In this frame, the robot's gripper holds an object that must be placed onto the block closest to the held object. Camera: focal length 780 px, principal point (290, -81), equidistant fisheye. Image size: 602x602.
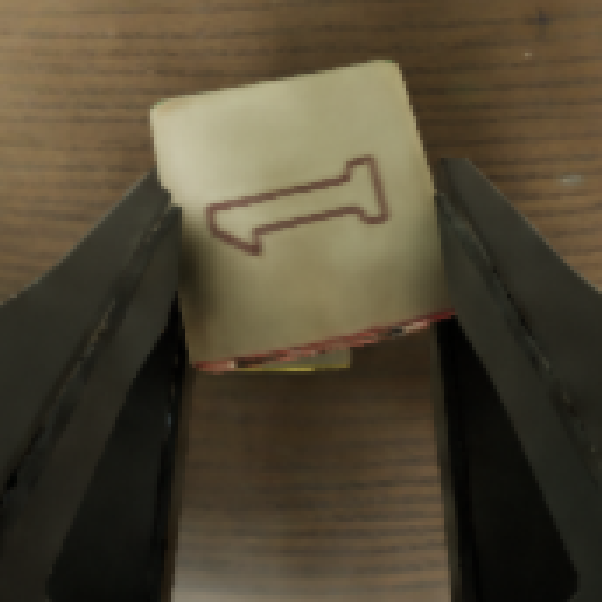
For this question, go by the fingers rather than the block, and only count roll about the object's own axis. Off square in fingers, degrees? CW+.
-12°

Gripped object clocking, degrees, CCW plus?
+12°

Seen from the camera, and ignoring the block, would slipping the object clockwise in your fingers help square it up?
Yes

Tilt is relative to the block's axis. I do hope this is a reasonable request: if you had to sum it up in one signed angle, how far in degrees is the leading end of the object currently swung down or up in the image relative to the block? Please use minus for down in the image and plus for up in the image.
-4°

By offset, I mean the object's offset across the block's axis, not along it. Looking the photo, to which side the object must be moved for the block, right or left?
Left

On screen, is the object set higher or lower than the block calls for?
higher

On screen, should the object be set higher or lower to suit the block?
lower

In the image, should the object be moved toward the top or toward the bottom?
Bottom

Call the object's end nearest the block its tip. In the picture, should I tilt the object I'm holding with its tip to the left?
No

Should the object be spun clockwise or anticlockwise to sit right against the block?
clockwise

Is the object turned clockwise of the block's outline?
No.
